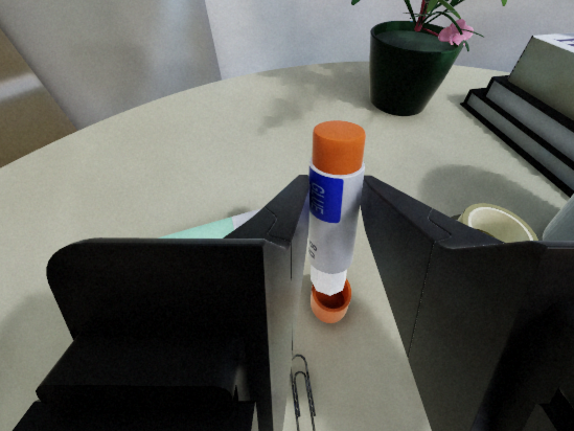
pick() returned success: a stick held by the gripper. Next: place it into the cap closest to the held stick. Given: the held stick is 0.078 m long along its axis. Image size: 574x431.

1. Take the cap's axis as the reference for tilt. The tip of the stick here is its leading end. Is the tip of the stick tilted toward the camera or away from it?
toward
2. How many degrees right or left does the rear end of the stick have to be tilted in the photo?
5° right.
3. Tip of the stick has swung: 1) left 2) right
2
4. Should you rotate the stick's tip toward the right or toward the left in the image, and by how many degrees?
Toward the left, 5°
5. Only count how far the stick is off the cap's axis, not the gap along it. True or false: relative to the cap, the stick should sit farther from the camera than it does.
True
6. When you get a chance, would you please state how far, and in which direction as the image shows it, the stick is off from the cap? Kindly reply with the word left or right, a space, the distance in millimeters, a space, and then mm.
left 2.8 mm
